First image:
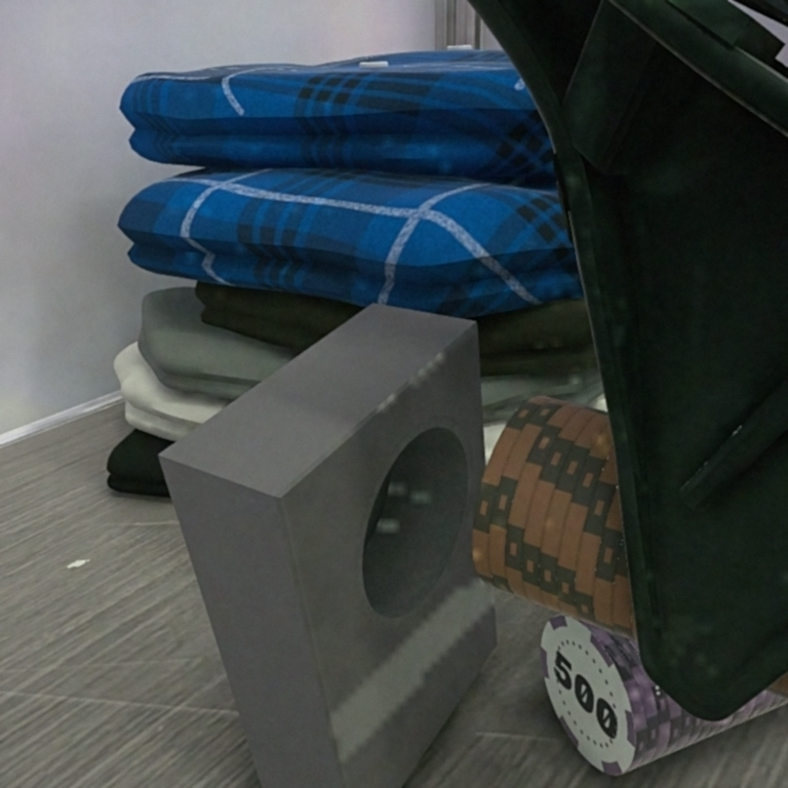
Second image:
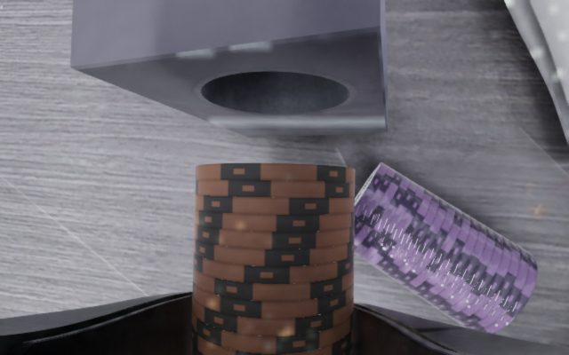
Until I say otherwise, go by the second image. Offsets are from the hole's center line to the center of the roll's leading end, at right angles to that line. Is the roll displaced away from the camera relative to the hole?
No

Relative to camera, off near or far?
Near
